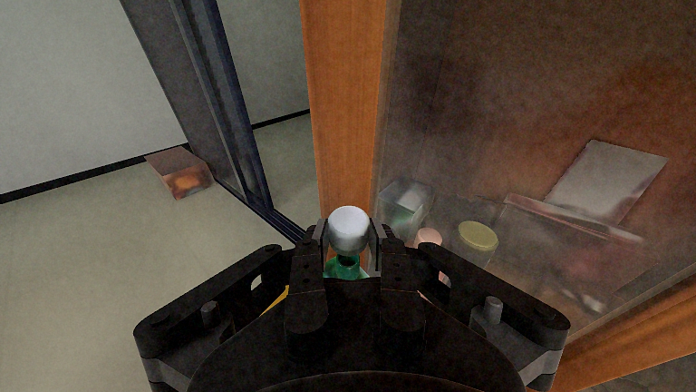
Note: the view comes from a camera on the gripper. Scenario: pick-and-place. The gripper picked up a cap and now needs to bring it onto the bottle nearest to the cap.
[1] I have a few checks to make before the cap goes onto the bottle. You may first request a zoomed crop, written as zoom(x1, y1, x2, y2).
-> zoom(280, 140, 410, 270)
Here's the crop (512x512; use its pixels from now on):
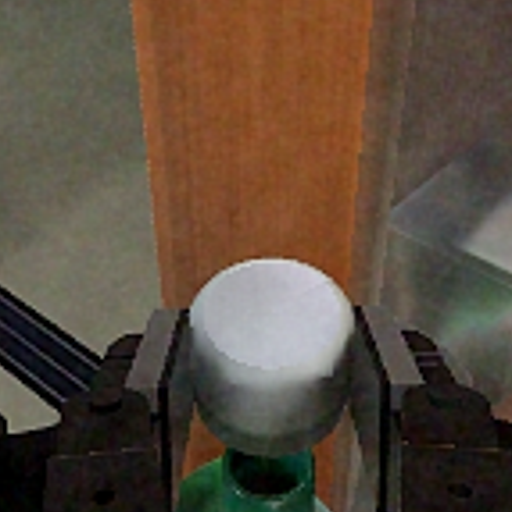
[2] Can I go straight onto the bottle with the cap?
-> No. Tilt the cap's top 6 deg away from the camera, pivoting on its bottom. Move the cap 8.1 mm away from the camera. Then push it straight on.
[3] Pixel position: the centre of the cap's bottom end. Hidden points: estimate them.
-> (270, 388)
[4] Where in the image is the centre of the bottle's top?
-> (268, 463)
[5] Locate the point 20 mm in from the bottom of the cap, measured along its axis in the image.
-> (271, 325)
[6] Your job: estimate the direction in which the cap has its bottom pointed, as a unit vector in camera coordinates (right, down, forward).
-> [0.00, 0.72, 0.69]
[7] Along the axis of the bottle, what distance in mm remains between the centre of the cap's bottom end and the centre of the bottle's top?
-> 35.9 mm
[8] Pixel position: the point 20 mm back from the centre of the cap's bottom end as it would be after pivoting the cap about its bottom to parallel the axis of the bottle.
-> (271, 317)
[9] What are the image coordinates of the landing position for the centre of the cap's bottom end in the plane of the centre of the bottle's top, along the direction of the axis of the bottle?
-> (269, 492)
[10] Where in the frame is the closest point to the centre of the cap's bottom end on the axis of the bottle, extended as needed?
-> (269, 358)
